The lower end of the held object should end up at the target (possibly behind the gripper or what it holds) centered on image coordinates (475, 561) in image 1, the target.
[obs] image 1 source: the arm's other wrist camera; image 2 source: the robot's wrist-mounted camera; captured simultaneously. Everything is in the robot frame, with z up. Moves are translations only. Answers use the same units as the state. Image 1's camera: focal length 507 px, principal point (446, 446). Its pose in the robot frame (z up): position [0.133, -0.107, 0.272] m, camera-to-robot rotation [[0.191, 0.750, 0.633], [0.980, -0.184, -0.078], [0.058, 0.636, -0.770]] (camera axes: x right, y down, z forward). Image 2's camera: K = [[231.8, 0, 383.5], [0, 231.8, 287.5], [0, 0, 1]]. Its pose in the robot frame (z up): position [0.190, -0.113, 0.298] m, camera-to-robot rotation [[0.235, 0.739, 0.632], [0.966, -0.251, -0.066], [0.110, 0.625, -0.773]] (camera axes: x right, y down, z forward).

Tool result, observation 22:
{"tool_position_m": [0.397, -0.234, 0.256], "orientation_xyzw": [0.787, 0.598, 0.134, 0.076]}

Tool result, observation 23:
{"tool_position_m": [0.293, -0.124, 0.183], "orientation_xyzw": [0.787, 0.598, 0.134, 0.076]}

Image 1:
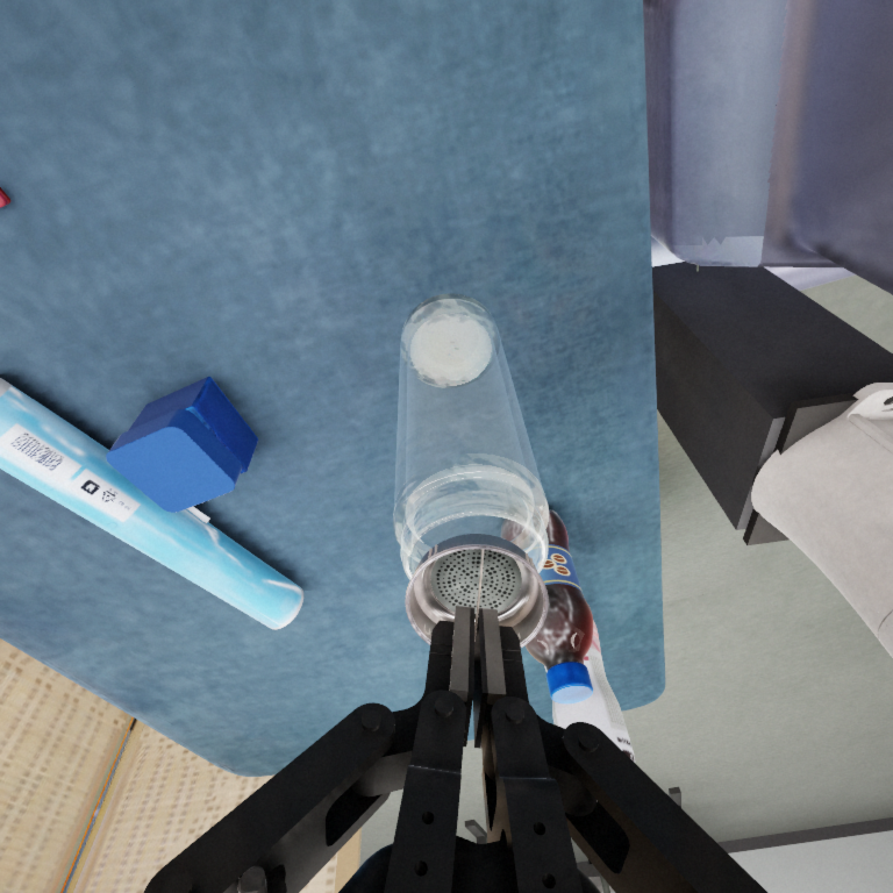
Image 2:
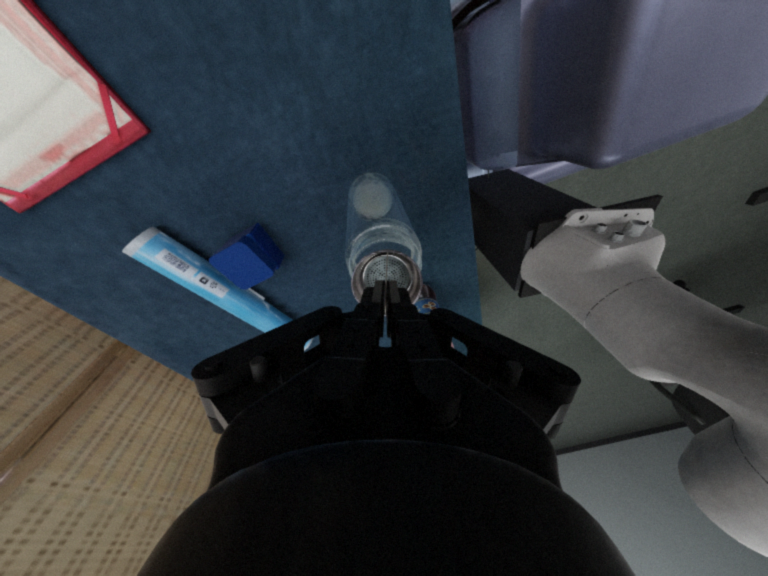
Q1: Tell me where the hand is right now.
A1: [0.293, -0.124, 0.183]
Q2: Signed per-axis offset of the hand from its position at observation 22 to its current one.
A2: [-0.104, 0.110, -0.073]
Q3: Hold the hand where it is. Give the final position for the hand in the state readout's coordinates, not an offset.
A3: [0.293, -0.124, 0.183]
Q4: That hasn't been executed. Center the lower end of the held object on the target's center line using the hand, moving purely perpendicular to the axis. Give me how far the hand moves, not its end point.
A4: [0.000, 0.001, 0.000]
